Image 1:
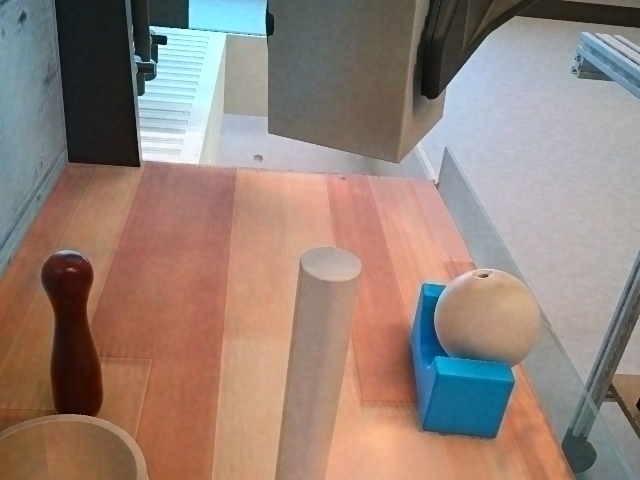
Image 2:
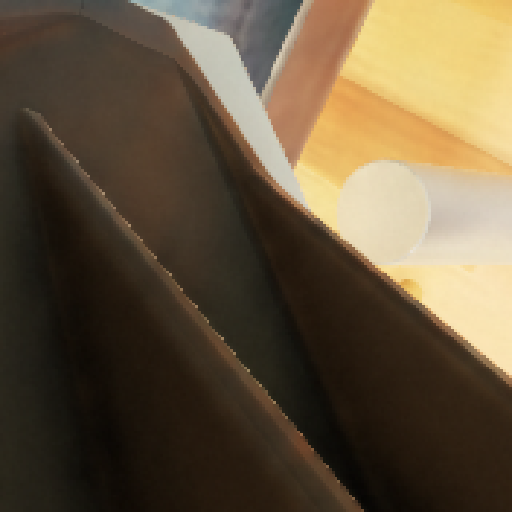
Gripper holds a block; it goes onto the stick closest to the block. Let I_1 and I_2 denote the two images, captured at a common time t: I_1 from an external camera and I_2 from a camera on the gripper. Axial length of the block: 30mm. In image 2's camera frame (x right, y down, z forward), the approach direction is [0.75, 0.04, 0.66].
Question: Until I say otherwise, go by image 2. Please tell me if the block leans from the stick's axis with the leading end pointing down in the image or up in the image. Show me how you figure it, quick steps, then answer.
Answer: Leading end at [188, 199]
10 mm back along its center line: [127, 190]
If it were straight, that would be at [125, 195]
The difference has a component of 5.4 px up in the image
At about 9.06 px/mm, that's 5.4 / 9.06 = 0.6 mm
Its rear end leans asin(0.6 / 10) = 3° that way, so its leading end points down in the image
Answer: Down
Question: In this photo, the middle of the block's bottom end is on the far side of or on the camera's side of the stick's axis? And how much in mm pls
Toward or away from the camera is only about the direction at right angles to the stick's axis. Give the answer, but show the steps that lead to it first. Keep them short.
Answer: Image 2: leading end at [188, 199], stick at [380, 211]
Image 1: leading end at [358, 126], stick at [331, 262]
Let g be the gap along the axis, d the offset away from image 2's camera, and s the offset downward in image 2
s ≈ 0.0 mm
In image 2 it looks 21.7 mm out along the axis: 0.53 g + 0.84 d = 21.7
In image 1 it looks 29.0 mm out along the axis: 0.85 g - 0.44 d + 0.3 s = 29.0
Solving: g = 35.8 mm, d = 3.2 mm
Answer: 3.2 mm to the far side
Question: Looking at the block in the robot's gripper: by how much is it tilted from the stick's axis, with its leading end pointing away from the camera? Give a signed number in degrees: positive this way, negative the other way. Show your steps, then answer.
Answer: If it were straight, the block would be seen about 44° from end-on
It's seen about 43° from end-on
Its rear end leans 44 - 43 = 1° towards the camera, so its leading end points away from the camera
Answer: +1
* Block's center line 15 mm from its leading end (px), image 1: [363, 54]
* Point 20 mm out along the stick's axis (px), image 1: [341, 187]
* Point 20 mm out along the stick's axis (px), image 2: [292, 206]
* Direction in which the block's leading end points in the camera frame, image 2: [0.73, 0.10, 0.67]
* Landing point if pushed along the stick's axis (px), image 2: [361, 210]
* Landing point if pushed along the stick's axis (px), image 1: [337, 268]
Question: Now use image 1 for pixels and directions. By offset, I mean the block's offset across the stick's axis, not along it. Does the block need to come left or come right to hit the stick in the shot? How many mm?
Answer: Left, 1.7 mm
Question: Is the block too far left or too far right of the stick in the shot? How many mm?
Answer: Right, 1.7 mm
